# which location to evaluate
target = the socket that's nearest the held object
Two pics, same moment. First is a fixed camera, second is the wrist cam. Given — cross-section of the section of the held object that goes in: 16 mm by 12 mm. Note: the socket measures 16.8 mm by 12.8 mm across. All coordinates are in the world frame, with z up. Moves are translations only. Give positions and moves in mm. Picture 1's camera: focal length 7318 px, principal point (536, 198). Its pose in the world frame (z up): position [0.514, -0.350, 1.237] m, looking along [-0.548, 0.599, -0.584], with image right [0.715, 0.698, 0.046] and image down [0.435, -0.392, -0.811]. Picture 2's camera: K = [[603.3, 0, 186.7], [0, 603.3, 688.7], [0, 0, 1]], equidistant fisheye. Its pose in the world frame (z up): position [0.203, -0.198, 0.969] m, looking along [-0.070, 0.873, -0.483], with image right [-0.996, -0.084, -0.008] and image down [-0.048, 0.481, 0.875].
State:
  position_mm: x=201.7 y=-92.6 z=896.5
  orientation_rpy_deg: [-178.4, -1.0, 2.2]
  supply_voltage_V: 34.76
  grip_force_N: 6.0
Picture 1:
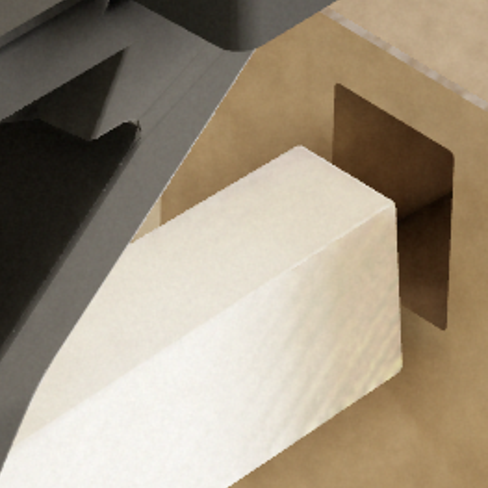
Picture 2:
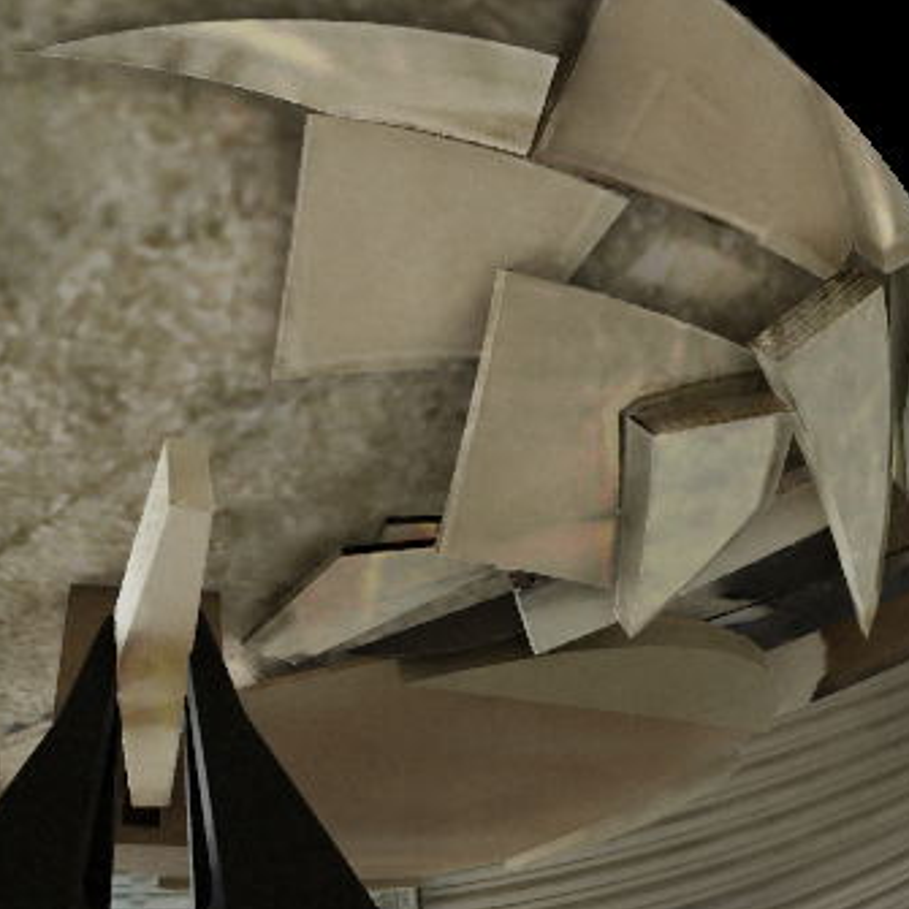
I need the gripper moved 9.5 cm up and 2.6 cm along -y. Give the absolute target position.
x=201.7 y=-118.6 z=991.5
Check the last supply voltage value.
34.76 V
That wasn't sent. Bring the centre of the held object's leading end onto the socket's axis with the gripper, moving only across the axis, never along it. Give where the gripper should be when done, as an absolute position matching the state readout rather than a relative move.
x=203.8 y=-92.6 z=901.4
